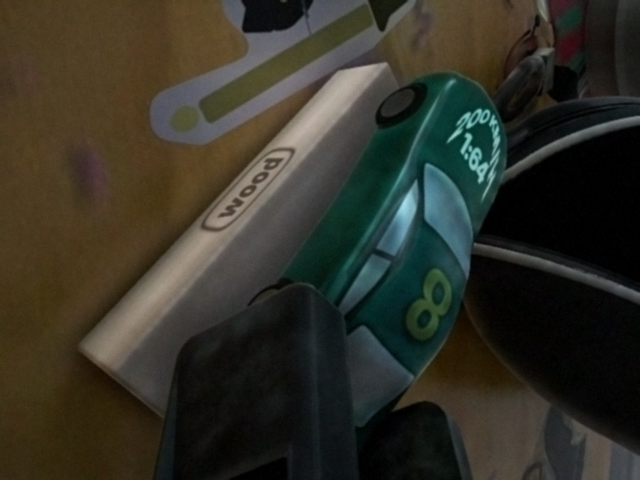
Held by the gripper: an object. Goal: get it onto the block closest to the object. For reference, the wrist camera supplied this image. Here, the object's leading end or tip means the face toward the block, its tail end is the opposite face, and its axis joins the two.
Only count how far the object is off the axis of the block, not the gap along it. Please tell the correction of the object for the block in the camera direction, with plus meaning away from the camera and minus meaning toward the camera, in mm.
-5.5 mm
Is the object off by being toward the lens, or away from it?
Away from the lens, 5.5 mm.
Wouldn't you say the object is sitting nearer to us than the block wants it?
No
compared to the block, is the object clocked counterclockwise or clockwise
counterclockwise
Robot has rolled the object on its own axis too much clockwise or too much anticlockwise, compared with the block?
anticlockwise
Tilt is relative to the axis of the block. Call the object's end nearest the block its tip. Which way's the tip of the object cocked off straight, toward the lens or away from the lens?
Away
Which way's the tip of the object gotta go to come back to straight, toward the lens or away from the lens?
Toward
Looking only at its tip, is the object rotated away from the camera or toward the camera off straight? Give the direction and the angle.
Away from the camera, 2°
